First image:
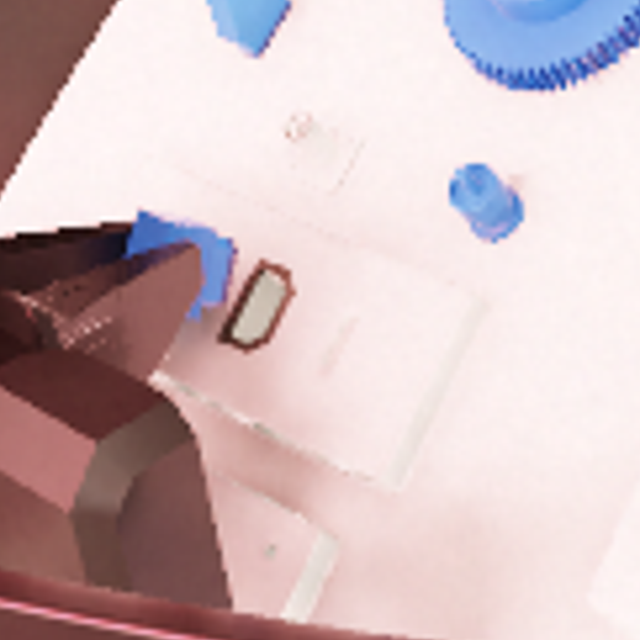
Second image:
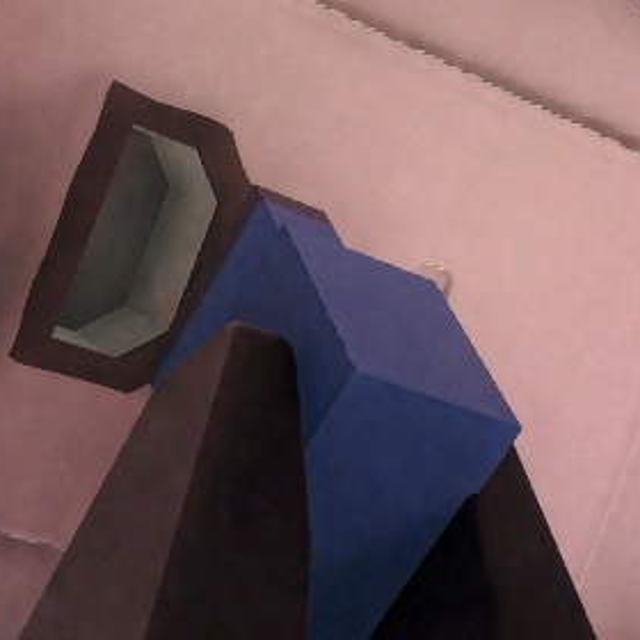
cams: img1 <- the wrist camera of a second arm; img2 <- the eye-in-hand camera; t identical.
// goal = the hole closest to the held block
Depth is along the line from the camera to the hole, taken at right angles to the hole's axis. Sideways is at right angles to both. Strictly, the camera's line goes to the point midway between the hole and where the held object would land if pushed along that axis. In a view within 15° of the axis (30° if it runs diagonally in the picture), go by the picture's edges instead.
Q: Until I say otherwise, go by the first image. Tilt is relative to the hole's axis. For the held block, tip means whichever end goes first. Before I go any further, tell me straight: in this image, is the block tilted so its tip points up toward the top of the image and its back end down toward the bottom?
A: Yes
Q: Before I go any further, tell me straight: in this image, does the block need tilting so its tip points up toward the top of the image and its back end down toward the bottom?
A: No
